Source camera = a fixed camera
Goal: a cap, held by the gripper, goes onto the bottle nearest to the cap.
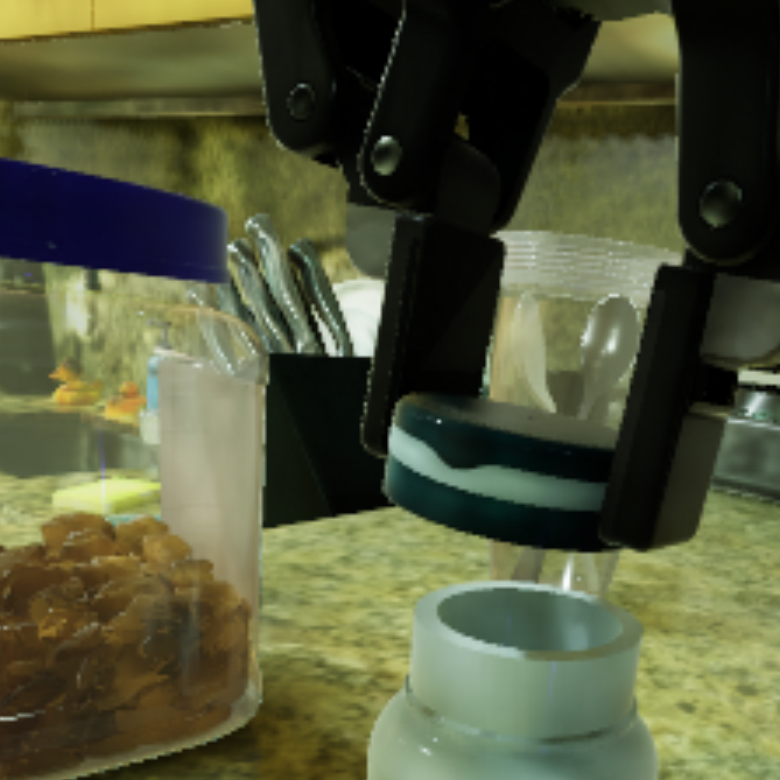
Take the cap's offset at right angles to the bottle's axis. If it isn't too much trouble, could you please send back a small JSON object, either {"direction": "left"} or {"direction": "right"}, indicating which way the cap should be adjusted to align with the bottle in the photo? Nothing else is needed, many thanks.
{"direction": "right"}
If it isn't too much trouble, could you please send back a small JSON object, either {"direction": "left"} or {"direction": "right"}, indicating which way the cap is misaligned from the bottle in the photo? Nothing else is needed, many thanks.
{"direction": "left"}
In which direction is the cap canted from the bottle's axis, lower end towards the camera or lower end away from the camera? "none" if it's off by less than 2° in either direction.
none
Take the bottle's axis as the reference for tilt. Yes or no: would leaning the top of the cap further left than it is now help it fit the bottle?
yes
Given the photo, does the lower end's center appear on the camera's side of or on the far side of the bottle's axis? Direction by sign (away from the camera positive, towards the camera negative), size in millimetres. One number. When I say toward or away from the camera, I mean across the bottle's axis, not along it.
-3.7
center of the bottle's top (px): (529, 615)
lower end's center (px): (513, 511)
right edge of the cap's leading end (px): (638, 536)
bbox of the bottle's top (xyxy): [413, 580, 643, 659]
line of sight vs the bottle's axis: 71°
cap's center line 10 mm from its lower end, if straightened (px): (519, 447)
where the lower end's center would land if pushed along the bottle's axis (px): (501, 619)
